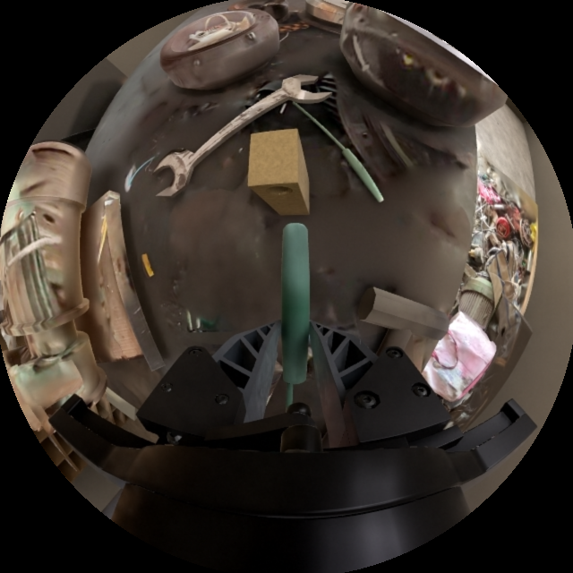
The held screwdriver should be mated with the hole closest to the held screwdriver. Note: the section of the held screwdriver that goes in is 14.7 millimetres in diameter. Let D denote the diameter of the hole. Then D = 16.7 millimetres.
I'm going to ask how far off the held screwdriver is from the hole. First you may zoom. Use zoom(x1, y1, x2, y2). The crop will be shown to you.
zoom(230, 170, 430, 370)
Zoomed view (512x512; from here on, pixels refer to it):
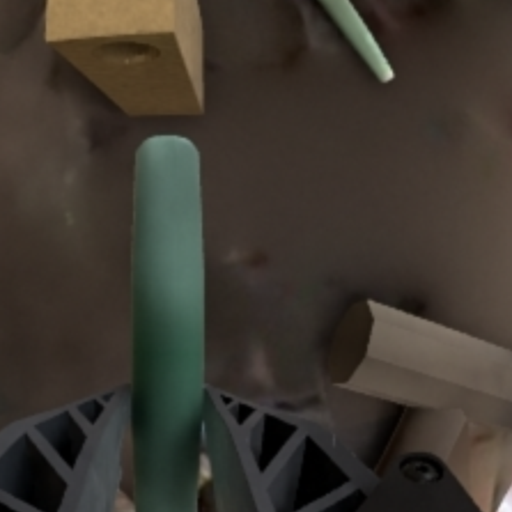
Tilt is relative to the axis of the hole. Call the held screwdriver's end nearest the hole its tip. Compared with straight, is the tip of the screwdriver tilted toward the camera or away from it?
The tip is tilted 8° away from the camera.
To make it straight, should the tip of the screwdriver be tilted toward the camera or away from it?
The tip should be tilted 8° toward the camera.
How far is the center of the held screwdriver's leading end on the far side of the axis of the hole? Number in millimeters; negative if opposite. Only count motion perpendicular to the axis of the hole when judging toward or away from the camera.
-5
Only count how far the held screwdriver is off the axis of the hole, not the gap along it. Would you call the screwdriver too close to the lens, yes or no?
Yes
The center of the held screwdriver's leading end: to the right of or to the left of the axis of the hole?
Right
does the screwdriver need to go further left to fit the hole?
yes
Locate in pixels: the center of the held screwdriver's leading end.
(167, 138)
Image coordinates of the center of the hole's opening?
(125, 53)
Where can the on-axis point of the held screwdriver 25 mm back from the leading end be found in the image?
(166, 248)
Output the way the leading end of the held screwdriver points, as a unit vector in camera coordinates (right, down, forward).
[0.01, -1.00, -0.02]
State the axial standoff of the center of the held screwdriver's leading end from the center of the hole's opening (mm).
22 mm
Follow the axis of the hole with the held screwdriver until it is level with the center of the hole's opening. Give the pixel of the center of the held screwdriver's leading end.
(167, 46)
